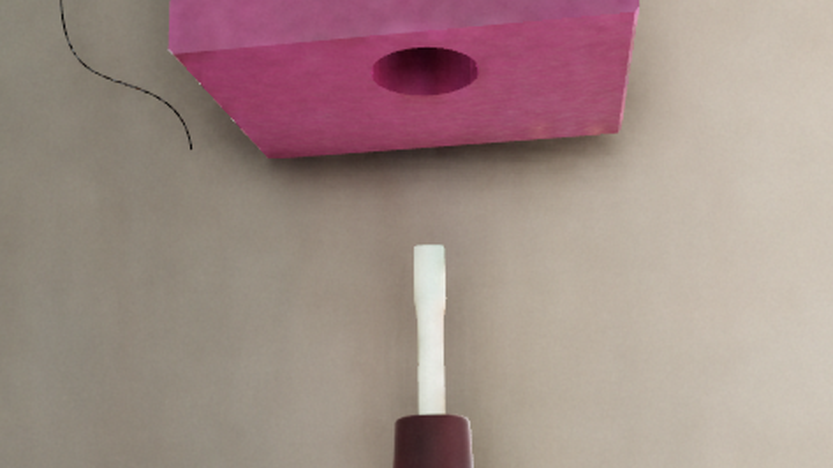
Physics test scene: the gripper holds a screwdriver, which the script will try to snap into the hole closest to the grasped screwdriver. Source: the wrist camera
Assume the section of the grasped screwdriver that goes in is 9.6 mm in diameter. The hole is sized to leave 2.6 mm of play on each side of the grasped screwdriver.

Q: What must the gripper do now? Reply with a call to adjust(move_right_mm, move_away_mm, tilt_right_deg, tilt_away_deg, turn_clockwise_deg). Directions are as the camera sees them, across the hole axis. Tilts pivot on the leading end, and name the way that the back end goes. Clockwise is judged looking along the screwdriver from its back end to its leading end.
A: adjust(0.0, 2.3, 0, 2, 0)
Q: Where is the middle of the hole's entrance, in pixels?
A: (425, 72)
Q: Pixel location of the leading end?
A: (429, 246)
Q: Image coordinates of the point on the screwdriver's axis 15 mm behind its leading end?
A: (431, 361)
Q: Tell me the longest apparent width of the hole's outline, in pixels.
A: 109
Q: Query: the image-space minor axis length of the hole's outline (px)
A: 49
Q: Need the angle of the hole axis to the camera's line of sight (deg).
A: 64.5
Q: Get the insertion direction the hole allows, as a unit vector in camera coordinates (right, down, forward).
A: [-0.02, -0.98, 0.20]
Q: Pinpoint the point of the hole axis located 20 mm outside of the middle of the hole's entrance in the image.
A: (428, 213)
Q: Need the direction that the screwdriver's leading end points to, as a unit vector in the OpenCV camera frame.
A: [-0.02, -0.97, 0.23]
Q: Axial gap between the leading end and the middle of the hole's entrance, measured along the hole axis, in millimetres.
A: 25 mm
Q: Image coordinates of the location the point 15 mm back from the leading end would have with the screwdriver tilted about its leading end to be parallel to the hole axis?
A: (431, 362)
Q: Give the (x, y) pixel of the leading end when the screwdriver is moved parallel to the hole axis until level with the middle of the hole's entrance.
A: (424, 65)
